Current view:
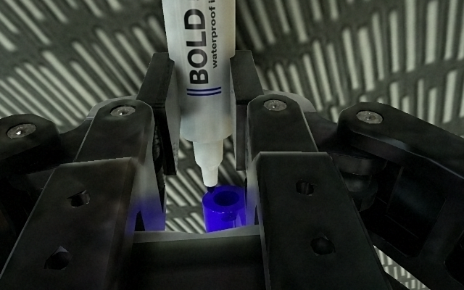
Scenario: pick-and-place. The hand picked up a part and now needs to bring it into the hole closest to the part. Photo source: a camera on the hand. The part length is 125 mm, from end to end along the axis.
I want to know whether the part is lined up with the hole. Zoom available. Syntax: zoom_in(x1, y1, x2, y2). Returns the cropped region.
zoom_in(160, 130, 260, 230)
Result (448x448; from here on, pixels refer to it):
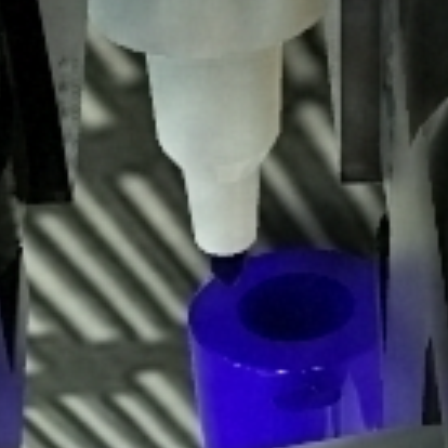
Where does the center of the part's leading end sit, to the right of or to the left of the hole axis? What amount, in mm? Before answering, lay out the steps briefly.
Leading end at (229, 286), hole at (295, 307)
Gap along the axis ≈ 5.0 mm
Pushed straight in, it lands at (230, 316)
Its miss has a component of 65.2 px left
Scale that way ≈ 9.56 px/mm
Offset = 65.2 / 9.56 = 6.8 mm
Answer: left, 6.8 mm
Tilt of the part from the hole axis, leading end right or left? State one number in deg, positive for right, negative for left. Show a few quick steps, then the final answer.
Leading end at (229, 286)
30 mm back along its center line: (214, 72)
If it were straight, that would be at (216, 71)
The difference has a component of 2.4 px left
At about 11.38 px/mm, that's 2.4 / 11.38 = 0.2 mm
Its back end leans asin(0.2 / 30) = 0° that way
Answer: 0
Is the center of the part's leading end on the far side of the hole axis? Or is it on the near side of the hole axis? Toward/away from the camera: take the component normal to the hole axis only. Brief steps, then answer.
Leading end at (229, 286), hole at (295, 307)
Gap along the axis ≈ 5.0 mm
Pushed straight in, it lands at (230, 316)
Its miss has a component of 5.6 px to the near side
Scale that way ≈ 7.67 px/mm
Offset = 5.6 / 7.67 = 0.7 mm
Answer: near side
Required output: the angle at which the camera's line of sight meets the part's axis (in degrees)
39°
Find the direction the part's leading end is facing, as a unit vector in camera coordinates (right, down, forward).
[0.00, 0.73, 0.68]
